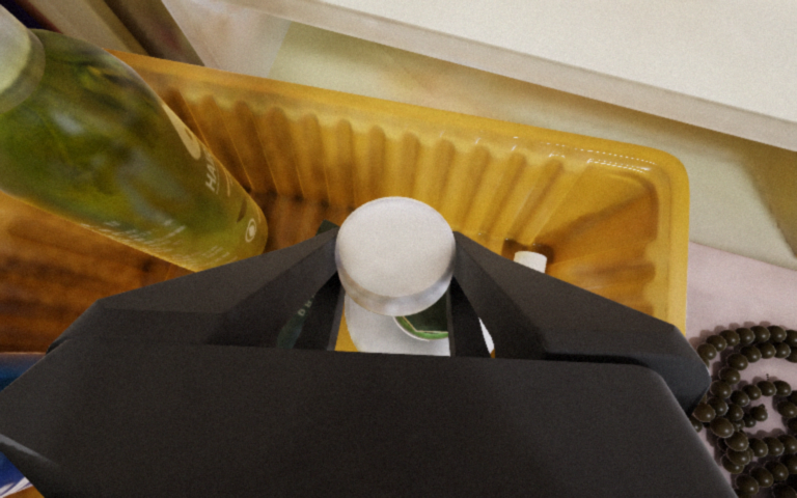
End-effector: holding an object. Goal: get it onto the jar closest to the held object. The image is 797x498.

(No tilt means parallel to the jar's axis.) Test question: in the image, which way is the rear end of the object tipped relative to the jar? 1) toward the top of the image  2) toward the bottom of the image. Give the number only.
1

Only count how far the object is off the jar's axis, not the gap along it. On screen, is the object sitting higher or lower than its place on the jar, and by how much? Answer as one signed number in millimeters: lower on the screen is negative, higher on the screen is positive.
+5.5 mm

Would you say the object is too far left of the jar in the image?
Yes

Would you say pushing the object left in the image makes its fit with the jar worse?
Yes
